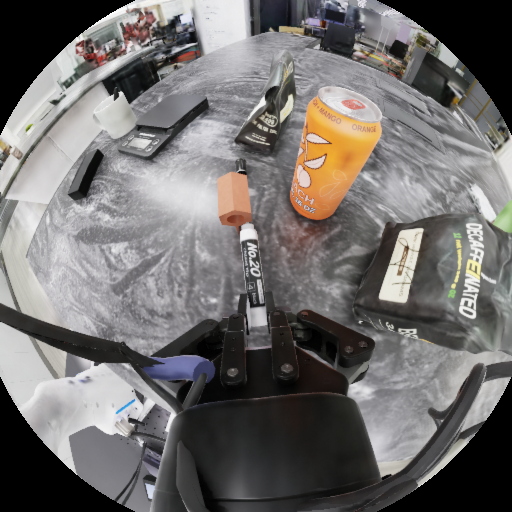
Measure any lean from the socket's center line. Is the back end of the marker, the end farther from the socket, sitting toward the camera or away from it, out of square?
Away from it
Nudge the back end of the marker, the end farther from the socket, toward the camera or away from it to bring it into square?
Toward the camera
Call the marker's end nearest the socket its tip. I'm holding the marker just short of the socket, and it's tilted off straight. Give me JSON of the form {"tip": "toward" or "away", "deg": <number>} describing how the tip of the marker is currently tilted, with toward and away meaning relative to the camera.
{"tip": "toward", "deg": 4}
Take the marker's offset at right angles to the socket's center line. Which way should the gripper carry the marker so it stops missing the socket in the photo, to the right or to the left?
It should carry it to the left.
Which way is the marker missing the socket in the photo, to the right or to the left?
It's missing it to the right.
